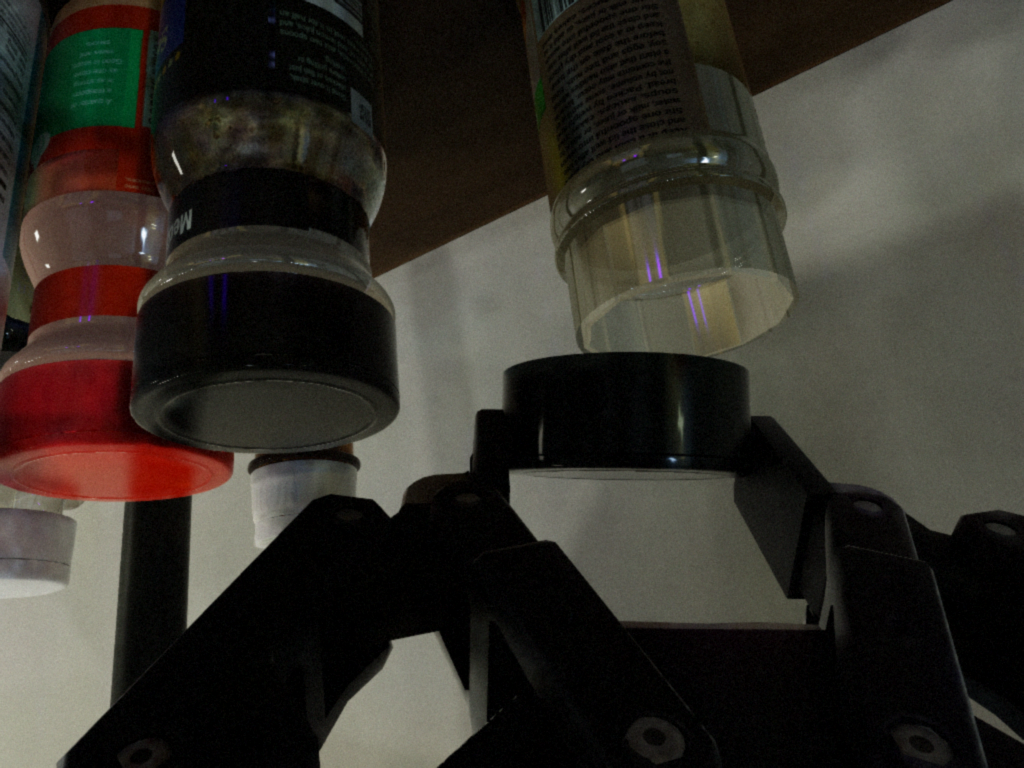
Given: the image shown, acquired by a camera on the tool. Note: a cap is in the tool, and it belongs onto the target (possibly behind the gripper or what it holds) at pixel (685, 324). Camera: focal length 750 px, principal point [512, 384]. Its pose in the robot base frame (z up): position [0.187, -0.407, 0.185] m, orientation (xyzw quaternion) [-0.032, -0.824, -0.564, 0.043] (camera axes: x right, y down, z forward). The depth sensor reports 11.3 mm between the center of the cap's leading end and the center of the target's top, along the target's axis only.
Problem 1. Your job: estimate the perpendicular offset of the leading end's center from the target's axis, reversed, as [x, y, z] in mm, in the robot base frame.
[-16.4, 0.2, 0.0]
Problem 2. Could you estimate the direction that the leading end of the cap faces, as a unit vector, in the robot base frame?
[-0.12, -0.20, -0.97]
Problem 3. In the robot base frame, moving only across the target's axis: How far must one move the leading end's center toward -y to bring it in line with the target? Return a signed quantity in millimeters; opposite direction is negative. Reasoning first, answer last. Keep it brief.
Move to the right ≈ 15.8 mm, along [-0.97, -0.24, 0.00]
Move further from the camera ≈ 4.2 mm, along [-0.24, 0.97, 0.00]
y: 15.8 × -0.24 + 4.2 × 0.97 = 0.3 mm
=> -0.3
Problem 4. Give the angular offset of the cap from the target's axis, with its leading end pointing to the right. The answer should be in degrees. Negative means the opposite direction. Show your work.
Leading end at [623, 376]
20 mm back along its center line: [623, 465]
If it were straight, that would be at [637, 462]
The difference has a component of 15.8 px to the left
At about 4.63 px/mm, that's 15.8 / 4.63 = 3.4 mm
Its tail end leans asin(3.4 / 20) = 10° that way, so its leading end points to the right
=> 10
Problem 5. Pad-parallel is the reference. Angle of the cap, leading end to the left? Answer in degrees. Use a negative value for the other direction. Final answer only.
0
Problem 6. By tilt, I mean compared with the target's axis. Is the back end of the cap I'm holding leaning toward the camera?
No.
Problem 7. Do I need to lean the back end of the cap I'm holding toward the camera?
Yes.
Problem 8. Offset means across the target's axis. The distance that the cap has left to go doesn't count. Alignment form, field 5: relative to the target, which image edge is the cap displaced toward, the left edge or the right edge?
Left edge
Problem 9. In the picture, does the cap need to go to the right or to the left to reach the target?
It needs to go to the right.
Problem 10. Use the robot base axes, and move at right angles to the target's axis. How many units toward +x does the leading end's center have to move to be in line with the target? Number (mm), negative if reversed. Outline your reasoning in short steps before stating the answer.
Move to the right ≈ 15.8 mm, along [-0.97, -0.24, 0.00]
Move further from the camera ≈ 4.2 mm, along [-0.24, 0.97, 0.00]
x: 15.8 × -0.97 + 4.2 × -0.24 = -16.3 mm
=> -16.3
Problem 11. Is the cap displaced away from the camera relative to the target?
No
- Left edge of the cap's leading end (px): [505, 378]
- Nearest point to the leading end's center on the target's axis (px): [694, 369]
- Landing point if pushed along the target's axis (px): [615, 330]
